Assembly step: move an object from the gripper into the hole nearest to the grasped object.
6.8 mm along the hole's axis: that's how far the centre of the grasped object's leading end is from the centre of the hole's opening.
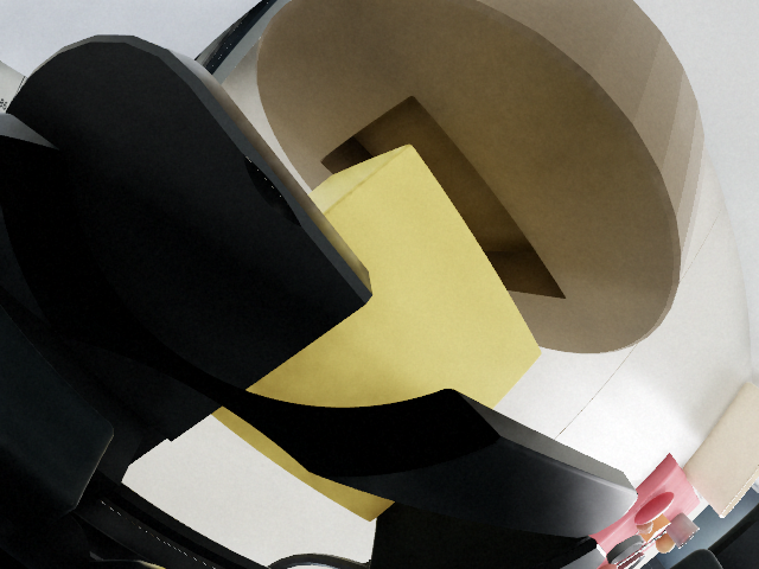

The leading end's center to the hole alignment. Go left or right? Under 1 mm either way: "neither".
left

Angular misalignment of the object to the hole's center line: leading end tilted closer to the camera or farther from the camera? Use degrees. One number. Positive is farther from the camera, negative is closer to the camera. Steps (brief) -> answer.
If it were straight, the object would be seen about 69° from end-on
It's seen about 72° from end-on
Its back end leans 72 - 69 = 3° farther from the camera, so its leading end points closer to the camera
=> -3

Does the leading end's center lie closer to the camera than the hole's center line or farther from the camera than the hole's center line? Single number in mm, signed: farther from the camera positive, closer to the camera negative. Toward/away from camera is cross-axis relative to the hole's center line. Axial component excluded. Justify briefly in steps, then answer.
Leading end at (426, 250), hole at (429, 218)
Gap along the axis ≈ 6.8 mm
Pushed straight in, it lands at (440, 232)
Its miss has a component of 5.0 px farther from the camera
Scale that way ≈ 1.49 px/mm
Offset = 5.0 / 1.49 = 3.4 mm
=> 3.4

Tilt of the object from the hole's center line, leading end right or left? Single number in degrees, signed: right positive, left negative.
9

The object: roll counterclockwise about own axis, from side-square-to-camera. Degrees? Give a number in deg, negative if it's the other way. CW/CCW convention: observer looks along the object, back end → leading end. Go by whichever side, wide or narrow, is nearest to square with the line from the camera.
-23

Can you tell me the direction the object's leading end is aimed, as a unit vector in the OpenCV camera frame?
[0.72, -0.68, 0.16]
